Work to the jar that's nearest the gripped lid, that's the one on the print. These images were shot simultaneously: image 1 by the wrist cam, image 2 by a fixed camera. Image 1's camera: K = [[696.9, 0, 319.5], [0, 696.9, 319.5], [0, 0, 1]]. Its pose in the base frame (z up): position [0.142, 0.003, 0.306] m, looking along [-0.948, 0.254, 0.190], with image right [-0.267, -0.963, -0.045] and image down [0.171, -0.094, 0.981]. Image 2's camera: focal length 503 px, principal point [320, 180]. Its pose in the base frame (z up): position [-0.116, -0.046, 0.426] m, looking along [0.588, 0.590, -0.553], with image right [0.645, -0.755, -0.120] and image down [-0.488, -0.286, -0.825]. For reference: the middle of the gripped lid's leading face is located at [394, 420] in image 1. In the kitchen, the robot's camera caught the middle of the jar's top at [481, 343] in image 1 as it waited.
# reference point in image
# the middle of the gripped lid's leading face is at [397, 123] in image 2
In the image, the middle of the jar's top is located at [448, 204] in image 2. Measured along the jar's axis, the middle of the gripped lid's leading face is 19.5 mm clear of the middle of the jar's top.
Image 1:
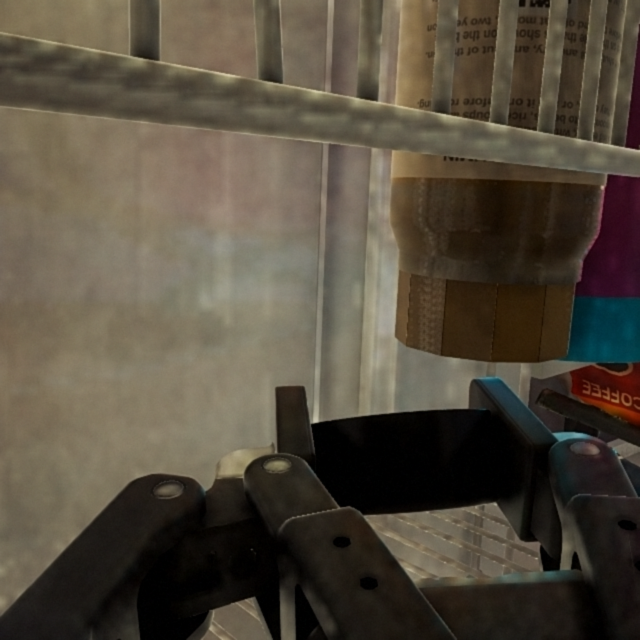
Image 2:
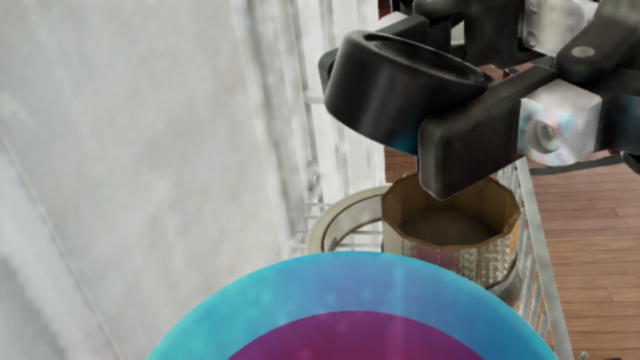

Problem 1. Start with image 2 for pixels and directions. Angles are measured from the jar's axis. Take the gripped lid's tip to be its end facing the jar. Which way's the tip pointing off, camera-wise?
Toward the camera.
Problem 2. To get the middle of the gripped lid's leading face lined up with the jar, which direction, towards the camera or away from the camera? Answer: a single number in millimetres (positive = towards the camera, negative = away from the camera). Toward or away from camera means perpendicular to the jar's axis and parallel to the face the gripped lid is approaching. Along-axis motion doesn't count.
11.5
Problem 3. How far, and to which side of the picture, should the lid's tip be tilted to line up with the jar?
22° to the right
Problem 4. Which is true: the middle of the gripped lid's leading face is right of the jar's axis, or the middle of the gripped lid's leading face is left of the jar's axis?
Left
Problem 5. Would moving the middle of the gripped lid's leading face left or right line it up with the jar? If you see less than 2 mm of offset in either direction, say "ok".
Right
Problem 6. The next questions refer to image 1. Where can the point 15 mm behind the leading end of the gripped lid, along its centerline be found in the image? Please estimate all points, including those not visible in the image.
[401, 486]
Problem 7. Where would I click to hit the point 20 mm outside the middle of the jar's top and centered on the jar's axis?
[473, 428]
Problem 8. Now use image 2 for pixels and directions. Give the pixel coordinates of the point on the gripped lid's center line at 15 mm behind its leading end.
[417, 73]
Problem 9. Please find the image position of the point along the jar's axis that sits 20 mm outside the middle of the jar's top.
[450, 141]
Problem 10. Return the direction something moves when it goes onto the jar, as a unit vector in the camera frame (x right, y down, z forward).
[0.12, 0.82, 0.55]
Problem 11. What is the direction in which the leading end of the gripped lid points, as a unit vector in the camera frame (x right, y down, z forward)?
[-0.29, 0.86, 0.43]
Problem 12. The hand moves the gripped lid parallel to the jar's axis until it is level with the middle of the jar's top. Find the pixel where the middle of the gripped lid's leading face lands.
[399, 181]
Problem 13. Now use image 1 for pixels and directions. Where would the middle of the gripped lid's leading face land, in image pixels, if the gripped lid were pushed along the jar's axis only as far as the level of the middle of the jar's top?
[400, 337]
